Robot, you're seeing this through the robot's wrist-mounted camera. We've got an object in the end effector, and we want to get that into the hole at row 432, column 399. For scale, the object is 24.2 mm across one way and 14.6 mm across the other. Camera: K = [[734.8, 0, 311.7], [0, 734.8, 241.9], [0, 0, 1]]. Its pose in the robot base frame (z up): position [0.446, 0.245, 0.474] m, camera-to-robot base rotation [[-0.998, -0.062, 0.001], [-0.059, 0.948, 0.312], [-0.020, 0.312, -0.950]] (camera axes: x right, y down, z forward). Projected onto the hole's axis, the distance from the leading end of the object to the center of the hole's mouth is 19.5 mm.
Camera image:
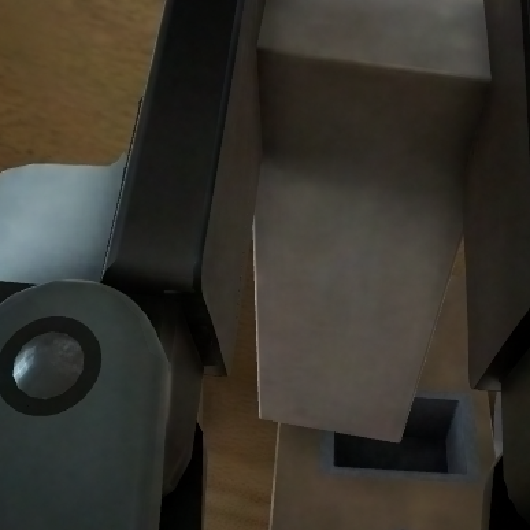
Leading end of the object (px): (335, 393)
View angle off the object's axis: 29 degrees
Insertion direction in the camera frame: [-0.04, 0.67, 0.74]
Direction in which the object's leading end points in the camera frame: [-0.04, 0.64, 0.77]
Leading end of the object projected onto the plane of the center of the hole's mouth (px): (328, 445)
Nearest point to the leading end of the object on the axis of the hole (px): (413, 379)
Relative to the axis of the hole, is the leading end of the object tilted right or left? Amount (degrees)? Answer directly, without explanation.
0 degrees
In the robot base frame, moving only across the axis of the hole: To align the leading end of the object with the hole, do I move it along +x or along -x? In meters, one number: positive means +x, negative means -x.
-0.0138
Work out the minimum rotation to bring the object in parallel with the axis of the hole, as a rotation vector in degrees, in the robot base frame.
[2, 0, 0]
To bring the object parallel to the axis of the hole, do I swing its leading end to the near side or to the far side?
Near side
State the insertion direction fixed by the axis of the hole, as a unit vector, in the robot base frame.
[0.00, 0.87, -0.50]
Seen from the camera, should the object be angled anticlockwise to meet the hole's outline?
Yes
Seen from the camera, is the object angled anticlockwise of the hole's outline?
No
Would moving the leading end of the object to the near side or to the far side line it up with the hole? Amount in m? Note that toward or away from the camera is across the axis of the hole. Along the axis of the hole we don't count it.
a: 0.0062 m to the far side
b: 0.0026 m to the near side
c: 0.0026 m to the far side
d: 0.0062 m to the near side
a
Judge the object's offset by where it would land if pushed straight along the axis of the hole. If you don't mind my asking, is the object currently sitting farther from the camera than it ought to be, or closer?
closer
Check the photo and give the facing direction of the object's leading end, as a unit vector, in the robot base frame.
[0.00, 0.85, -0.53]
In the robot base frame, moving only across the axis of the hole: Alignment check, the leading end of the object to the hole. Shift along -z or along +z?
-z
